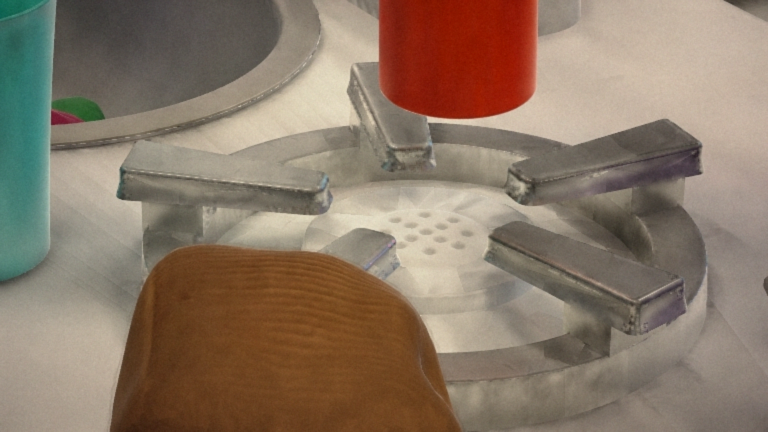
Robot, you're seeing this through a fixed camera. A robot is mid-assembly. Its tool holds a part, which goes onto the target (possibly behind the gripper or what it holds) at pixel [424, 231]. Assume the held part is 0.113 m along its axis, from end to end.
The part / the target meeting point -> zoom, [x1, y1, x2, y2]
[250, 0, 650, 400]
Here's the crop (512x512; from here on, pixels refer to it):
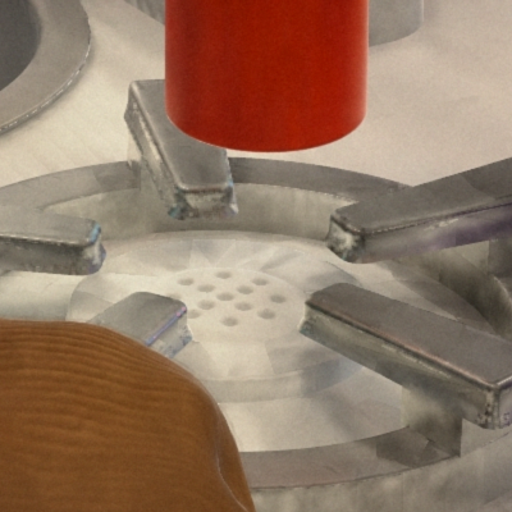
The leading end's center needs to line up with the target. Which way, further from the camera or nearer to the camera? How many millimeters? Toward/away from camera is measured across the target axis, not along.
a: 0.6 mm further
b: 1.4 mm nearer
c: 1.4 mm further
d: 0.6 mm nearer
b
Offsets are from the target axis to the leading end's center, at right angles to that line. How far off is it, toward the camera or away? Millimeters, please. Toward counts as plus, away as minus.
-1.4 mm
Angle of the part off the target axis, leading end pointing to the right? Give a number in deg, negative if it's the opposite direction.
1
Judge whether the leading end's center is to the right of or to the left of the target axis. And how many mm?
Right, 6.7 mm
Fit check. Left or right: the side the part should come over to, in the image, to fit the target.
Left
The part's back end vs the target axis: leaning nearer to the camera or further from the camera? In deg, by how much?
Nearer, 1°
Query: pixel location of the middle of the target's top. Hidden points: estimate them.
(222, 296)
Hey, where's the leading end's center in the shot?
(265, 113)
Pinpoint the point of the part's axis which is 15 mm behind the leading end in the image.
(266, 34)
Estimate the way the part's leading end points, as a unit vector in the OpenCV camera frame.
[0.00, 0.89, 0.46]
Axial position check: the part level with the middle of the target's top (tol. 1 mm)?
No
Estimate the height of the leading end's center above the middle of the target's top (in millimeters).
35.8 mm
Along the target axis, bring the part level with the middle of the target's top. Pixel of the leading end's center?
(260, 293)
